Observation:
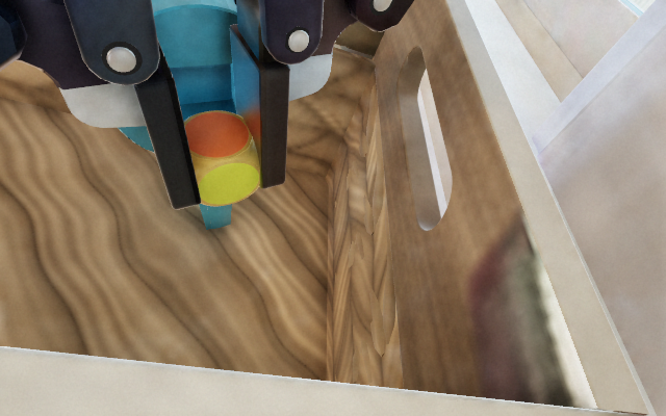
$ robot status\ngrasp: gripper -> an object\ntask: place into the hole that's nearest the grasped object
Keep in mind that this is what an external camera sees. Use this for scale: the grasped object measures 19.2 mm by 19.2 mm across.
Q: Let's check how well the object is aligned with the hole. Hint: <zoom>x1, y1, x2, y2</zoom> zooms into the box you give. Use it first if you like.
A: <zoom>80, 20, 260, 200</zoom>
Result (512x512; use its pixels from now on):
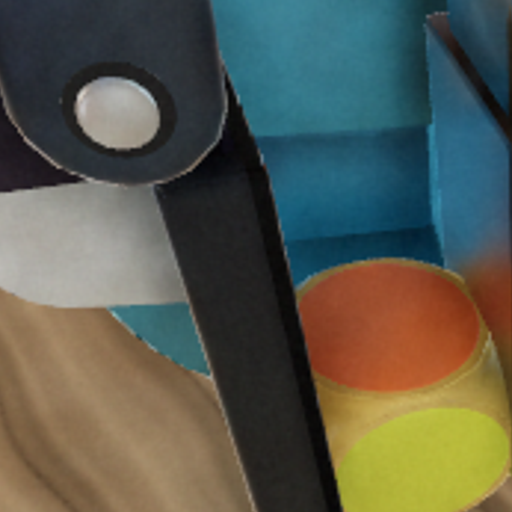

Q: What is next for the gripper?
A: Tilt the object's back end 3° left and 2° towards the camera, pivoting on its leading end. Move the object 2 mm right and 1 mm away from the camera. Then guide it straight in.

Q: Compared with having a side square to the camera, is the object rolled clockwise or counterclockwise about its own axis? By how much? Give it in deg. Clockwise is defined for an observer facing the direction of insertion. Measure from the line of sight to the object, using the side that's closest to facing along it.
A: 11° clockwise
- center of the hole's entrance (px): [354, 218]
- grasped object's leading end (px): [368, 329]
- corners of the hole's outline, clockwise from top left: [231, 138], [450, 123], [454, 283], [265, 307]
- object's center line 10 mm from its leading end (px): [396, 399]
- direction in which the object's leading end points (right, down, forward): [-0.43, -0.77, 0.47]
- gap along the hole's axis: 19 mm
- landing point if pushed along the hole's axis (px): [331, 215]
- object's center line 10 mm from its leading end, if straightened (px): [389, 398]
